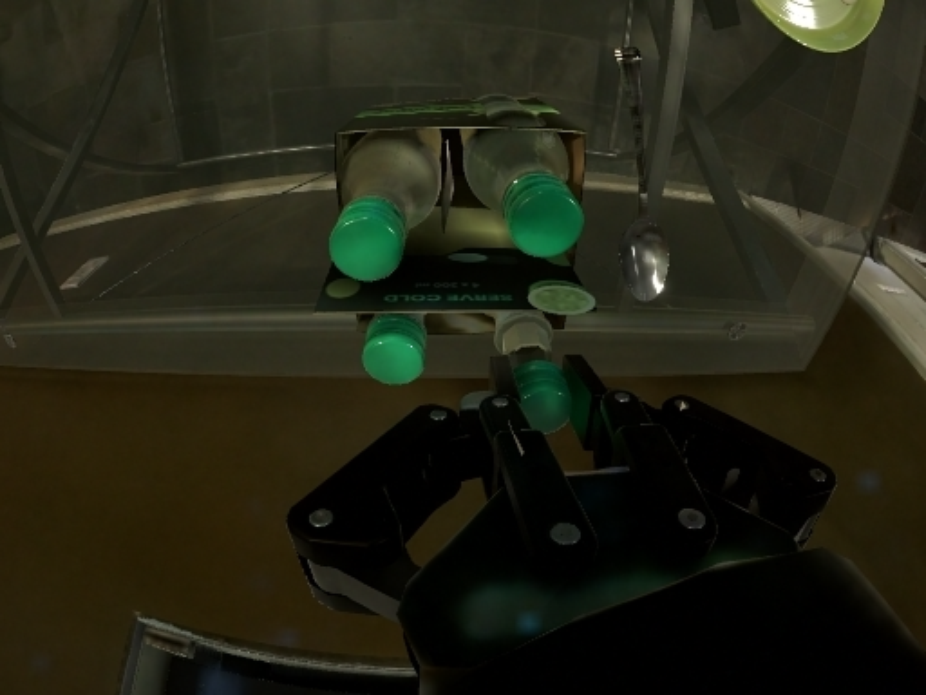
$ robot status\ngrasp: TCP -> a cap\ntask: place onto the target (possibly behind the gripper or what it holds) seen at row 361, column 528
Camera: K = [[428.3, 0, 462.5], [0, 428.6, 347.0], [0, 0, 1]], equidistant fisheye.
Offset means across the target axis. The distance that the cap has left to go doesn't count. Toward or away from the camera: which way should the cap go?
Toward the camera
